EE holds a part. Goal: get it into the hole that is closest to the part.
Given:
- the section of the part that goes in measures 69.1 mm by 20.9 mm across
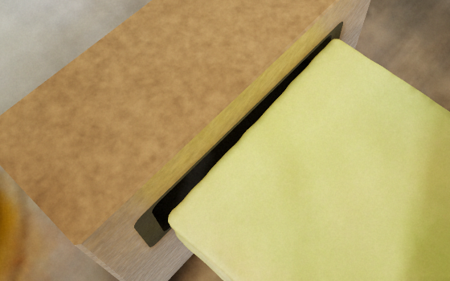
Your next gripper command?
Shift the part 0.6 mm toward the bottom of the picture and 1.5 mm away from the viewer. Then guide it straight in.
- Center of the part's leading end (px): (256, 131)
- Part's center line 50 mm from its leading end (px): (410, 250)
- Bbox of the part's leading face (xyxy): [162, 33, 333, 236]
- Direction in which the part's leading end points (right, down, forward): [-0.77, -0.57, 0.29]
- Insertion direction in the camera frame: [-0.75, -0.58, 0.31]
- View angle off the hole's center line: 73.4 degrees
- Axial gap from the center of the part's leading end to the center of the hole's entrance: 2.0 mm
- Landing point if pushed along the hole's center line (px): (251, 127)
